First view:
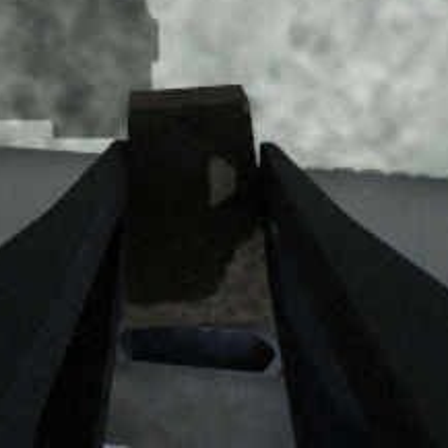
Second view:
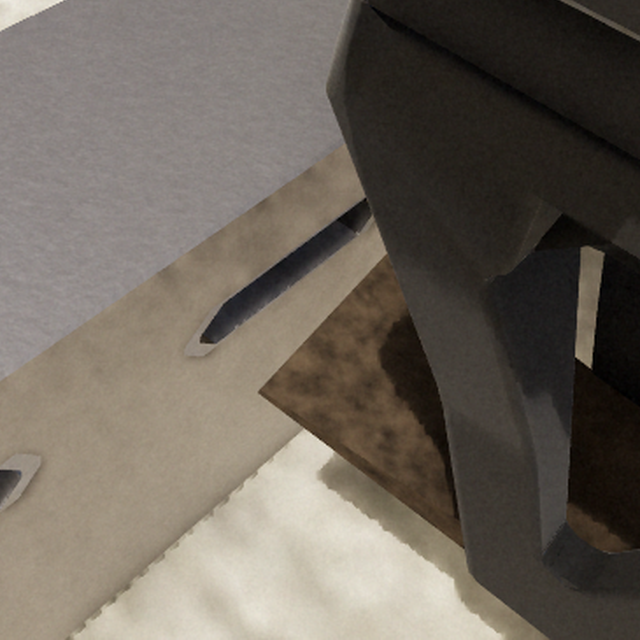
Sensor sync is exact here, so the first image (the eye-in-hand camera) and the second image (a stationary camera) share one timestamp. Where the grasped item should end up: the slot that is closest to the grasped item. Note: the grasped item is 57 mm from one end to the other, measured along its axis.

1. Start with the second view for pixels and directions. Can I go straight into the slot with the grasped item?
No. Swing the grasped item's tail end 11° to the near side, pivoting on its leading end. Then guide it straight in.
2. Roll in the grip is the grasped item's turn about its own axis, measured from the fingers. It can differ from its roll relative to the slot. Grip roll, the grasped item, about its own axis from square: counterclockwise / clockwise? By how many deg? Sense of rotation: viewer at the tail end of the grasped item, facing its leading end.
5° counterclockwise
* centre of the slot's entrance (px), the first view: (196, 346)
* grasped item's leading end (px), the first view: (199, 322)
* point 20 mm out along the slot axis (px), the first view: (201, 288)
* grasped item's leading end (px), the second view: (336, 305)
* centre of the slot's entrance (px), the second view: (294, 267)
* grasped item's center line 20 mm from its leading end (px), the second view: (463, 406)
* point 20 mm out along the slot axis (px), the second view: (417, 358)
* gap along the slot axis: 0.0076 m
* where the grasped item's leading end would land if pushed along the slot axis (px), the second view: (292, 272)
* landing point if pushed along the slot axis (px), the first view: (198, 344)
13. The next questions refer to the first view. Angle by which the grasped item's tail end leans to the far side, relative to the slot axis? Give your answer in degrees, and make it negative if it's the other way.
9
